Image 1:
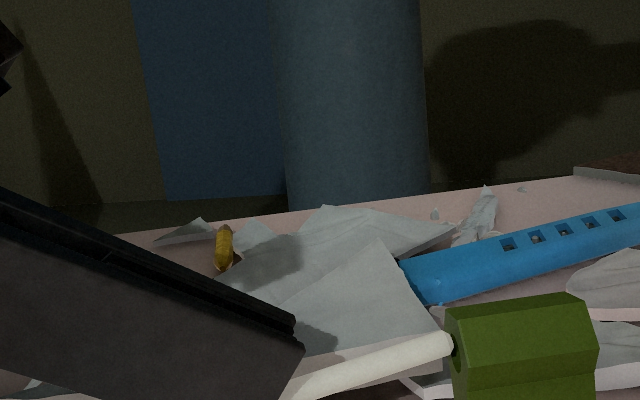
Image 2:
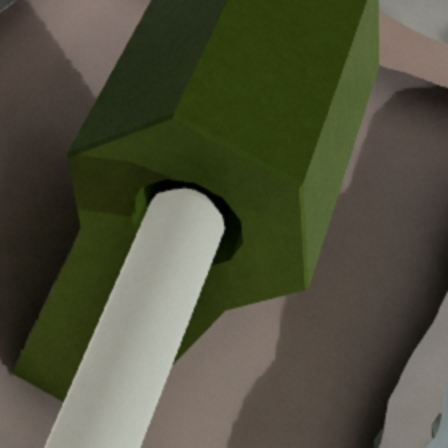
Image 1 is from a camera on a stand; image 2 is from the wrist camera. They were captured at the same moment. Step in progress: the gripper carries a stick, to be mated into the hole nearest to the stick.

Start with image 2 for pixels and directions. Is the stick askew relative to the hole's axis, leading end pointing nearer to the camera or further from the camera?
Nearer

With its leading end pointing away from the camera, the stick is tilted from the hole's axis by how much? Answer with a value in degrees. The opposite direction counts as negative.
-9

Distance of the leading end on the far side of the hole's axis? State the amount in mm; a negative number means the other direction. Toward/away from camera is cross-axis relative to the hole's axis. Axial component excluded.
-3.5
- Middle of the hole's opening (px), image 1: (455, 353)
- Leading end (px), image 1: (450, 340)
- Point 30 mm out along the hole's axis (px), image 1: (346, 369)
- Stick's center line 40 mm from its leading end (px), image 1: (310, 386)
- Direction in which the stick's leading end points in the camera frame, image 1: [0.95, -0.29, 0.09]
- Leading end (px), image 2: (192, 202)
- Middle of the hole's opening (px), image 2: (186, 224)
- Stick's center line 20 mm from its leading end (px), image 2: (115, 391)
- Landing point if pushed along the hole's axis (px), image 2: (194, 198)
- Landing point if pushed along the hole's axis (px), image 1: (453, 340)

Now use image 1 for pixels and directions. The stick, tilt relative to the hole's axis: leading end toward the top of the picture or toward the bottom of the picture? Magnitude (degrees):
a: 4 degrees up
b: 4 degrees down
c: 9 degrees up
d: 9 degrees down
c

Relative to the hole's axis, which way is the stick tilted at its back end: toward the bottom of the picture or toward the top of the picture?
Down
